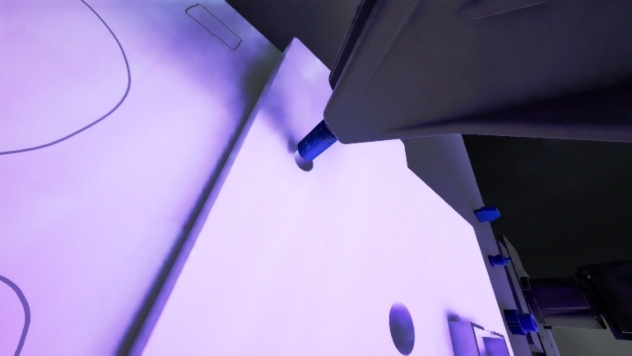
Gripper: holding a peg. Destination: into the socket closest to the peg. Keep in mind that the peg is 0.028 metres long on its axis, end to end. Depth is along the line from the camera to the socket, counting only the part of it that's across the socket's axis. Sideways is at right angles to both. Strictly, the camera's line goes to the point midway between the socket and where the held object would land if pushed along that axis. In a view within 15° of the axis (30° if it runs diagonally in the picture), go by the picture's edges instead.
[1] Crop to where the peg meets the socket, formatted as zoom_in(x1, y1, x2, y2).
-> zoom_in(260, 110, 360, 210)
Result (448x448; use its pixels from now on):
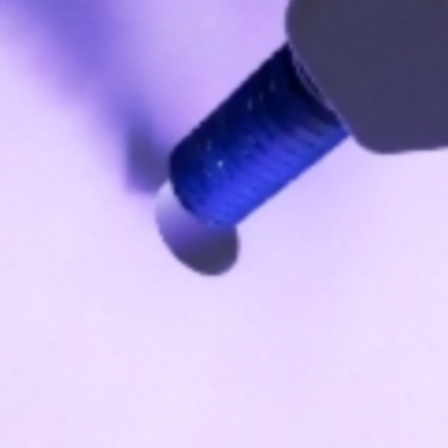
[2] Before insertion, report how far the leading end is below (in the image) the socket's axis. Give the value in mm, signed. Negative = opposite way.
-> -2
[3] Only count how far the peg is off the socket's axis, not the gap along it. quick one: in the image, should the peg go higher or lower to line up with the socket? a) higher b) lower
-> b
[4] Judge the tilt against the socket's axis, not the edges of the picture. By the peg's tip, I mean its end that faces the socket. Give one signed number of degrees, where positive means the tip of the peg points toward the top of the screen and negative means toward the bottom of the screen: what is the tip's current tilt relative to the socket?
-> -3.2
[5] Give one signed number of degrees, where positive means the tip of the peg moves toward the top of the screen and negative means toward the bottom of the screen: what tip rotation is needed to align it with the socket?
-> 3.2
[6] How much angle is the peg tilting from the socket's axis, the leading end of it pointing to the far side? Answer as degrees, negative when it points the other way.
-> 2.8
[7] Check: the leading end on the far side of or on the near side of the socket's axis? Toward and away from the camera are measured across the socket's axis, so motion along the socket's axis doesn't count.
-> Near side
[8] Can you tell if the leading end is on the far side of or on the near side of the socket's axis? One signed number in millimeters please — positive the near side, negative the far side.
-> 2
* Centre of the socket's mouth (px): (198, 226)
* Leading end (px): (206, 186)
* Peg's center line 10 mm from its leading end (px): (284, 118)
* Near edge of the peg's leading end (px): (177, 206)
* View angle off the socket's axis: 49.0°
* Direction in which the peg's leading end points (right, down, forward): [-0.59, 0.40, 0.69]
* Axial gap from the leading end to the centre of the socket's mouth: 5 mm
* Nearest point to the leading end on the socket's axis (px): (237, 198)
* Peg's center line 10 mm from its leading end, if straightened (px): (292, 122)
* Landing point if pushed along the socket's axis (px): (167, 214)
